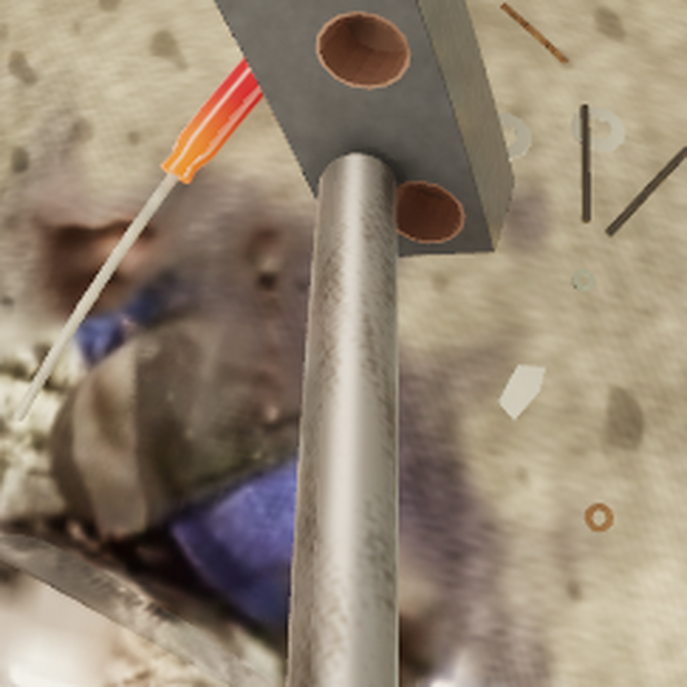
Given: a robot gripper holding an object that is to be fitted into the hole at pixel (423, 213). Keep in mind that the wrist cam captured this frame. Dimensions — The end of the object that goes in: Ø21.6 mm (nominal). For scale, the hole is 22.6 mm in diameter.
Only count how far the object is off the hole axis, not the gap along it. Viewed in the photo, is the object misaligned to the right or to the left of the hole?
Left
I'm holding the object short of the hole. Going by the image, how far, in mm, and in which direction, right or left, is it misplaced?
21.8 mm, left
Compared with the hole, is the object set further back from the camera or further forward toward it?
Further forward
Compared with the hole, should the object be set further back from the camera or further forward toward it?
Further back
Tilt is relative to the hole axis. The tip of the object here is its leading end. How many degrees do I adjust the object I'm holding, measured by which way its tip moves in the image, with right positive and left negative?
13.7°
